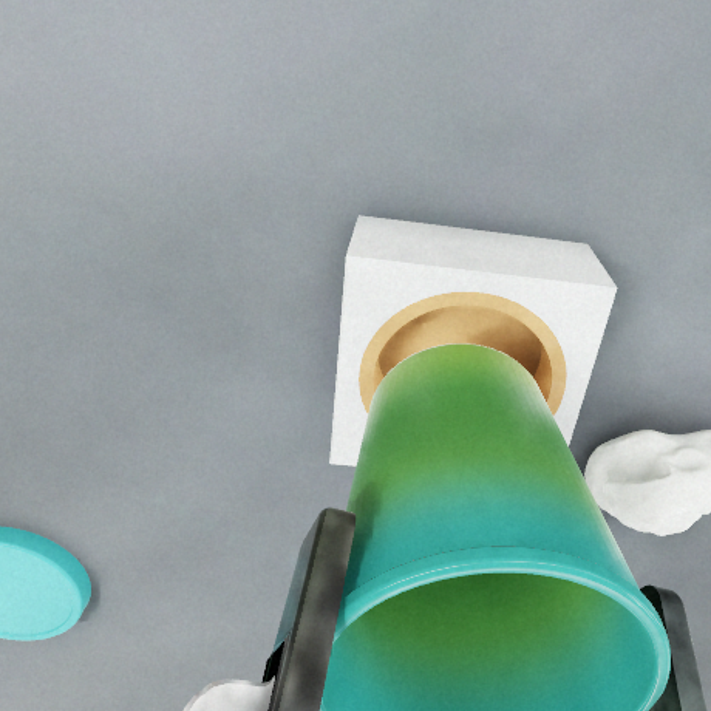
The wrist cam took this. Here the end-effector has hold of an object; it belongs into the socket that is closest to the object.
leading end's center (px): [456, 413]
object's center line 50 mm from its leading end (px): [472, 559]
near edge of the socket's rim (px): [456, 305]
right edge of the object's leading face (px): [541, 405]
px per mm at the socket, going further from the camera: 2.5
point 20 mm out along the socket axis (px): [466, 423]
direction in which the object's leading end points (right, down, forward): [-0.03, -0.43, 0.90]
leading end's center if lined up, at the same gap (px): [466, 421]
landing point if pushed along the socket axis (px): [453, 376]
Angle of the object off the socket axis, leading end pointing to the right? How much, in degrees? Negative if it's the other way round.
-1
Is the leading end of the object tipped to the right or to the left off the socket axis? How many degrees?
left, 1 deg
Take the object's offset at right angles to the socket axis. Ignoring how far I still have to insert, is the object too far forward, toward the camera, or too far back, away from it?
It's too far forward.
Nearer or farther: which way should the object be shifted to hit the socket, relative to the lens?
Farther
